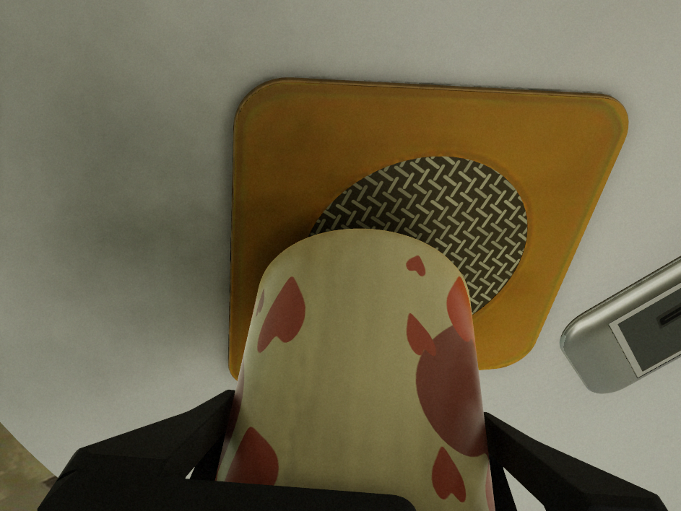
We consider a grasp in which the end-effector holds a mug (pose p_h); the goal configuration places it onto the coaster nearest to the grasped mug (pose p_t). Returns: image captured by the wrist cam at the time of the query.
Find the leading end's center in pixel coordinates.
[364, 298]
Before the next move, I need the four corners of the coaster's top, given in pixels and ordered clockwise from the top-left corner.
[233, 77], [645, 98], [526, 367], [227, 393]
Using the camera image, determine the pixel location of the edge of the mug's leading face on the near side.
[330, 228]
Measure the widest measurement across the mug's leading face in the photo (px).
204 px
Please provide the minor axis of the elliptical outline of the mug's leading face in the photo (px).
131 px
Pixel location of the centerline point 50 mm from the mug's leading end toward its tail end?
[357, 417]
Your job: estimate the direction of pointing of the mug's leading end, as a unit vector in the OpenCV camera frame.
[0.03, -0.71, 0.70]
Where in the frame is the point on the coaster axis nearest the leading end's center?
[432, 292]
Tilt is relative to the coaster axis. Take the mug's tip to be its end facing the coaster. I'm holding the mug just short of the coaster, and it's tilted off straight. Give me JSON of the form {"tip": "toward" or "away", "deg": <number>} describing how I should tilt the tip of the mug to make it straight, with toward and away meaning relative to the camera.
{"tip": "away", "deg": 2}
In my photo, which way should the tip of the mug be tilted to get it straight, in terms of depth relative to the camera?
Away from the camera
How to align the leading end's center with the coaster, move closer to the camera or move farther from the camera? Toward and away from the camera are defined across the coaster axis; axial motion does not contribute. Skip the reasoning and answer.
Farther
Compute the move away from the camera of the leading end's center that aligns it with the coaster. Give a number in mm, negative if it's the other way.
10.6
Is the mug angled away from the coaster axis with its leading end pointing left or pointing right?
Right
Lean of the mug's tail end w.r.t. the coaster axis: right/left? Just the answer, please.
Left
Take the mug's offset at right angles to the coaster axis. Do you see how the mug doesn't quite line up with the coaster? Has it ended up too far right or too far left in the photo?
It's ended up too far left.
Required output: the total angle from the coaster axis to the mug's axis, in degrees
17°
